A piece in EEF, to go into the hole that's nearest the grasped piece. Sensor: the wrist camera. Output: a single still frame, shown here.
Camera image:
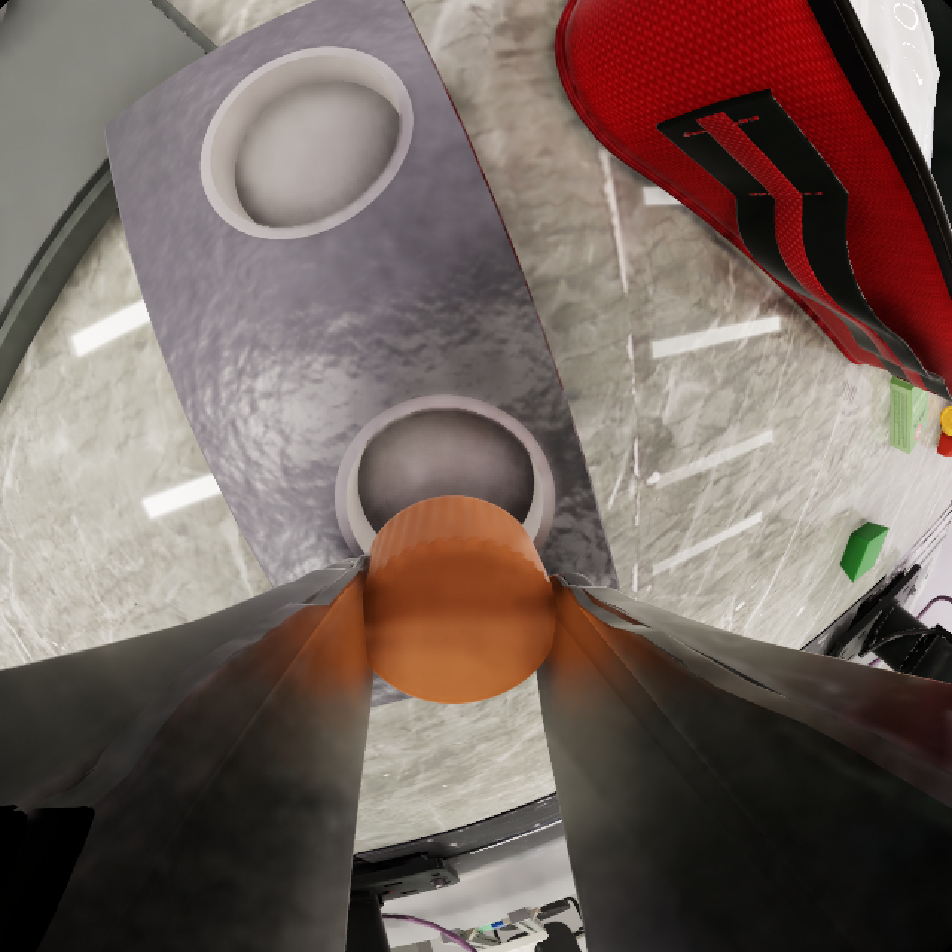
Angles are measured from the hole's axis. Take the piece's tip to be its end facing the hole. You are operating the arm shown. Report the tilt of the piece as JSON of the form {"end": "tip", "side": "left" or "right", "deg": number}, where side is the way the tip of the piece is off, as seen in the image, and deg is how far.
{"end": "tip", "side": "left", "deg": 3.1}
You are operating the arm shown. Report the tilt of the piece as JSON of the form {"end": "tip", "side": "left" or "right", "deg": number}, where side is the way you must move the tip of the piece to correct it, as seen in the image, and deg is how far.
{"end": "tip", "side": "right", "deg": 3.1}
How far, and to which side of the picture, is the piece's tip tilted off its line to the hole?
3.1° to the left
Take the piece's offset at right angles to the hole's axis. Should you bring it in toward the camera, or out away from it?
In toward the camera
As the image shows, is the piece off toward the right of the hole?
Yes
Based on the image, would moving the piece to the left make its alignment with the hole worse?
No
